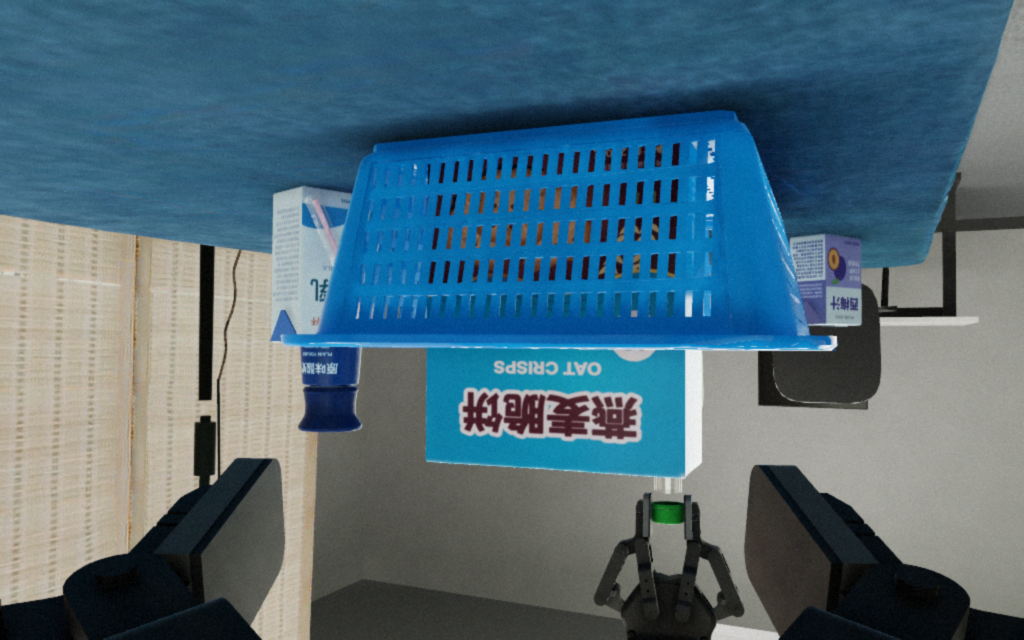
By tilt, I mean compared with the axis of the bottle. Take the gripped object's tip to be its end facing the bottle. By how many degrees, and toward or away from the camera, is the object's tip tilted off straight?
4 degrees, away from the camera.
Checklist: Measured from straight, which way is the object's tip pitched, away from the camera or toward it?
The tip is pitched 4° away from the camera.
